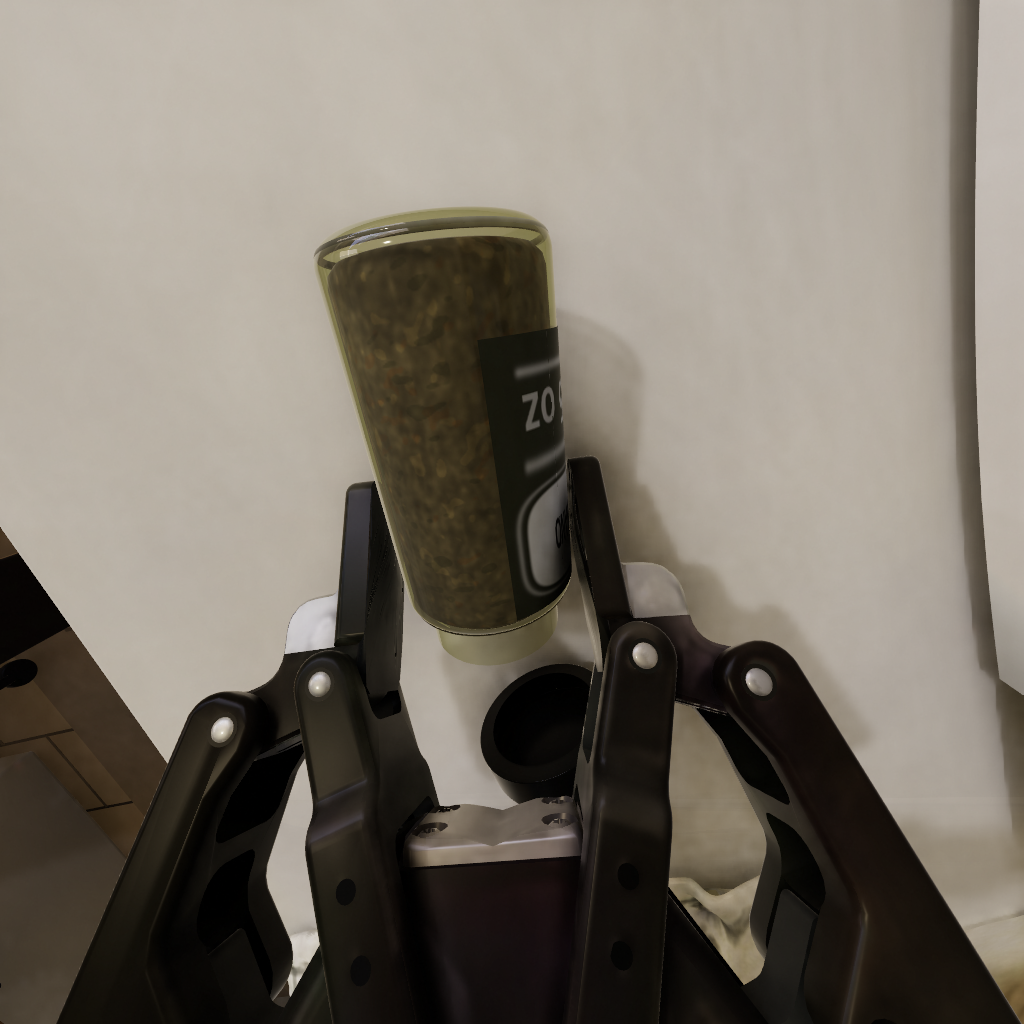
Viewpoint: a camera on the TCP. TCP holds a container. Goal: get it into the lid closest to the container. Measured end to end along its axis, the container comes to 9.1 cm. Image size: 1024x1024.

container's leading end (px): [497, 617]
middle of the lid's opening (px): [543, 714]
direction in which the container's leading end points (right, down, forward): [0.12, 0.89, 0.44]
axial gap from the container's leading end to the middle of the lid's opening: 41 mm
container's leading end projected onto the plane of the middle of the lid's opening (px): [547, 720]
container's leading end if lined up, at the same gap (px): [493, 612]
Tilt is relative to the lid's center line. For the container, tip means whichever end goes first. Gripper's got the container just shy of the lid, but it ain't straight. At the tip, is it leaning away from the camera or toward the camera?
Away
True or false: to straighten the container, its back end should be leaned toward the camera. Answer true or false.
false
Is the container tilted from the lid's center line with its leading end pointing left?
yes
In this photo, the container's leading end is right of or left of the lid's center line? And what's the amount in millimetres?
0 mm
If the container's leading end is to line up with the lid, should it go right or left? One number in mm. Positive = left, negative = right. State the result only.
0
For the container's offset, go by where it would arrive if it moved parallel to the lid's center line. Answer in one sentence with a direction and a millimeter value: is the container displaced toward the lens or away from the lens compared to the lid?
It is displaced 3 mm toward the lens.
